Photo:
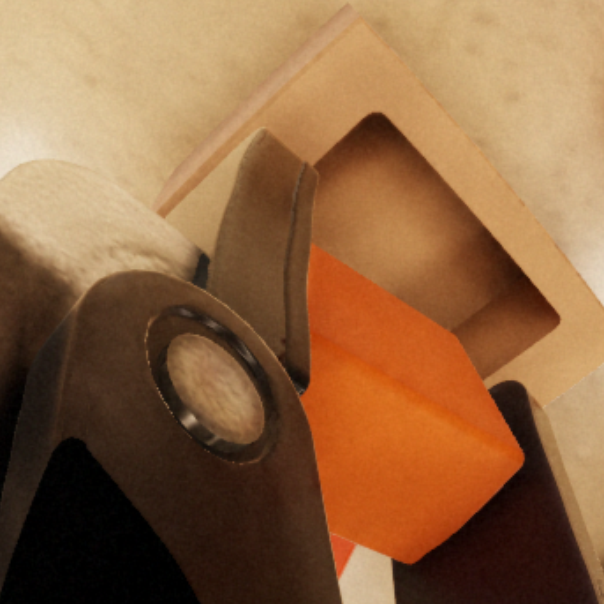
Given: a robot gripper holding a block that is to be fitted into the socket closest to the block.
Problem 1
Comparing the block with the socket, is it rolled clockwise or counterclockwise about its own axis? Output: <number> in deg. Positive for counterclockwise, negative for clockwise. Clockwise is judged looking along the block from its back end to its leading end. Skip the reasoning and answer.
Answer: 11

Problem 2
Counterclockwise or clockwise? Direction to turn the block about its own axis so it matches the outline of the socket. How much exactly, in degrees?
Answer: 11° clockwise
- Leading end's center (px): (308, 324)
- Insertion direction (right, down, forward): [-0.02, -0.48, 0.88]

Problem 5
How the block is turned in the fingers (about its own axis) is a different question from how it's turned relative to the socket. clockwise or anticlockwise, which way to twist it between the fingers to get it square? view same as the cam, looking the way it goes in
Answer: clockwise

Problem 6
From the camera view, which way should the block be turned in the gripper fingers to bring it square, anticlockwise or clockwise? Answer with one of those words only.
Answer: clockwise

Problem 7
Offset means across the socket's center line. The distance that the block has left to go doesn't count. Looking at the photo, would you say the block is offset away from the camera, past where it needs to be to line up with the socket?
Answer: Yes

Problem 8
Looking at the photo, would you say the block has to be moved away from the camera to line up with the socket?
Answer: No

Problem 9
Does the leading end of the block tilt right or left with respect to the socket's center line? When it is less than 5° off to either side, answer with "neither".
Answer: Left

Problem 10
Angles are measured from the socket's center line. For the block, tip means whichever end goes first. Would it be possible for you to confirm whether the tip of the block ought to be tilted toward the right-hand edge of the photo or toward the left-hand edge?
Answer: It ought to be tilted toward the right-hand edge.
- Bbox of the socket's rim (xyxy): [239, 106, 564, 413]

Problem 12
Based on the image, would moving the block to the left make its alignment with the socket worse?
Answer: Yes
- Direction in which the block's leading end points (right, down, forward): [-0.14, -0.39, 0.91]
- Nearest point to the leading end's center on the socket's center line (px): (418, 293)
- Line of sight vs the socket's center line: 29°
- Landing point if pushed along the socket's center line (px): (308, 308)
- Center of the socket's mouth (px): (414, 278)
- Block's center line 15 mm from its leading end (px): (323, 382)

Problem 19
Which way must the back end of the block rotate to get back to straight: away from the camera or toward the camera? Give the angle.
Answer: Away from the camera, 5°

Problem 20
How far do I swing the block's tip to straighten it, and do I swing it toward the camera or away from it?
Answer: 5°, toward the camera
